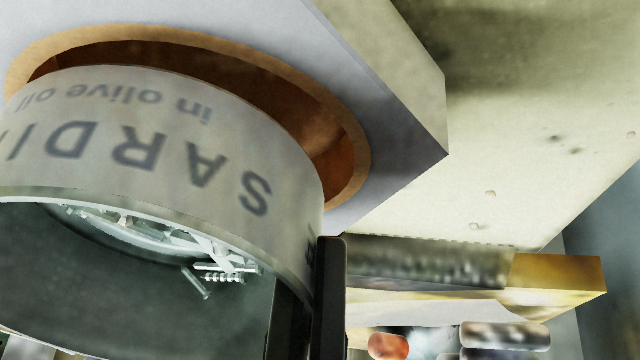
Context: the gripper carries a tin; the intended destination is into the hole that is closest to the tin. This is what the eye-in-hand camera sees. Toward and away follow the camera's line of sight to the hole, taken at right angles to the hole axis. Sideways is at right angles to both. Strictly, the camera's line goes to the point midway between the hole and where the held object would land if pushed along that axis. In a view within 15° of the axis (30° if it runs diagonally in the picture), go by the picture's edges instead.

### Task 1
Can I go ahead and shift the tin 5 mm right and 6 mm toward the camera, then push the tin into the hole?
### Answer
Not yet. Swing the tin's rear end 4° right and 10° away from the camera, pivoting on its leading end. Then make that move, and push it straight in.
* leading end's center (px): (172, 185)
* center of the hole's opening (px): (198, 155)
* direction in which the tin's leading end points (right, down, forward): [0.08, -0.78, 0.62]
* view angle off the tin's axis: 56°
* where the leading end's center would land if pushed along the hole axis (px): (178, 160)
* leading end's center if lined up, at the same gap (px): (192, 180)
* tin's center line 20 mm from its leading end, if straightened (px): (154, 257)
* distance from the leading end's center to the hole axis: 7 mm
